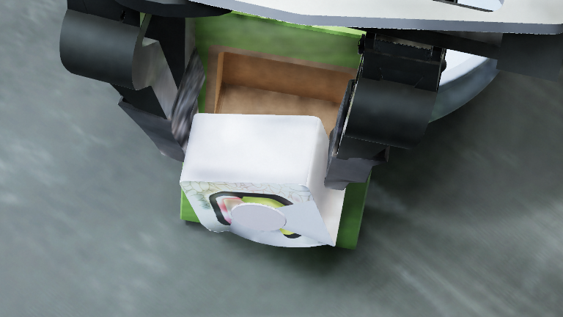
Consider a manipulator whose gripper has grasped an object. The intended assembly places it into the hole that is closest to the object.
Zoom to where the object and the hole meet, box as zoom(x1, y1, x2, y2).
zoom(110, 0, 400, 290)
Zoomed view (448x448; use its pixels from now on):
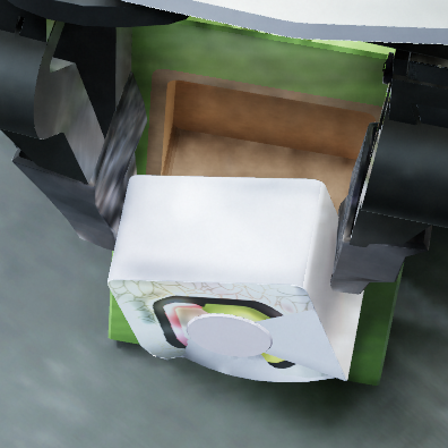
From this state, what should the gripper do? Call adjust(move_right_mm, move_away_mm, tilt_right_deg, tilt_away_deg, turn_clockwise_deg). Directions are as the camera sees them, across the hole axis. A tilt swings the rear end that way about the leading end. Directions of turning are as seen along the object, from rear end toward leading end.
adjust(0.2, -0.2, 0, 0, 17)
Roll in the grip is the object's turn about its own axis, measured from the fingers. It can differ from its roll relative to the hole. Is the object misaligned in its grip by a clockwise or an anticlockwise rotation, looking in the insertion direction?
Anticlockwise
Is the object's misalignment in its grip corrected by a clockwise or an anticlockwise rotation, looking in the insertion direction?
Clockwise
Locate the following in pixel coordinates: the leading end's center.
[249, 229]
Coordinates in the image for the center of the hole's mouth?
[265, 151]
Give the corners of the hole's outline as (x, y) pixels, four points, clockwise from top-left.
[167, 78], [376, 114], [358, 221], [160, 187]
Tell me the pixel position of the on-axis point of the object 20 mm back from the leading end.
[231, 324]
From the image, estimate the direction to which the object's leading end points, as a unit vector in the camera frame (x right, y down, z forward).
[0.16, -0.87, 0.47]
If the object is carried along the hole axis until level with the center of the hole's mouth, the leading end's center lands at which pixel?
[264, 152]
